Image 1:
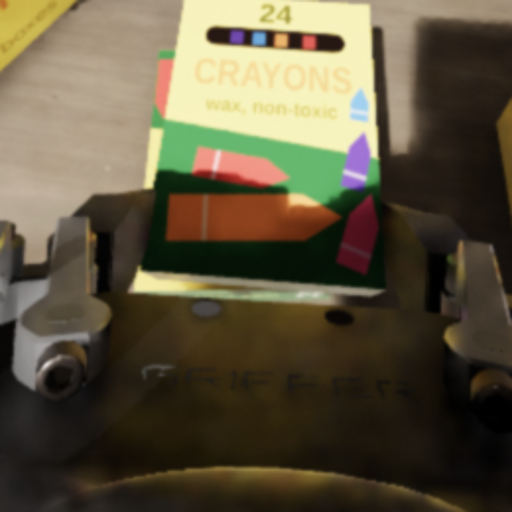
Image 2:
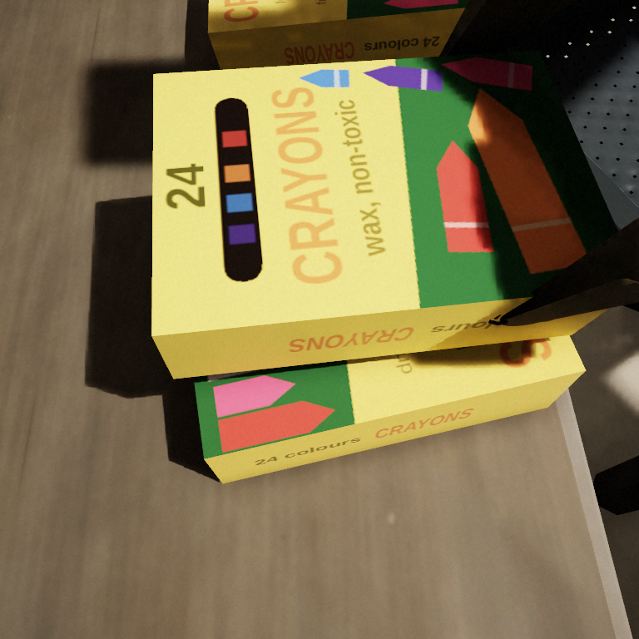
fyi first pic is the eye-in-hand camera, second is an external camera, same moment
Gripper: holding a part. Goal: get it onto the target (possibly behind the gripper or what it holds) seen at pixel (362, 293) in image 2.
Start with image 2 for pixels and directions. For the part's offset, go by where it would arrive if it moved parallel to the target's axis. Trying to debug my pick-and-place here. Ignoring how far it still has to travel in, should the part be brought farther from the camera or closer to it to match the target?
Closer
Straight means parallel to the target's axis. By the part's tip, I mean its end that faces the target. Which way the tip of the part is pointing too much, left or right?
It points too much to the left.
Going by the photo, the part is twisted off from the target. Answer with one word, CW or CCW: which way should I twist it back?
CCW
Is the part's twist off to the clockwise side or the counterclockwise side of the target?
clockwise
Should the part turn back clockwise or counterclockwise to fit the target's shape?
counterclockwise
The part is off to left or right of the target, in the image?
Left
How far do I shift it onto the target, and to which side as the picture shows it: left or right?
1.7 mm to the right
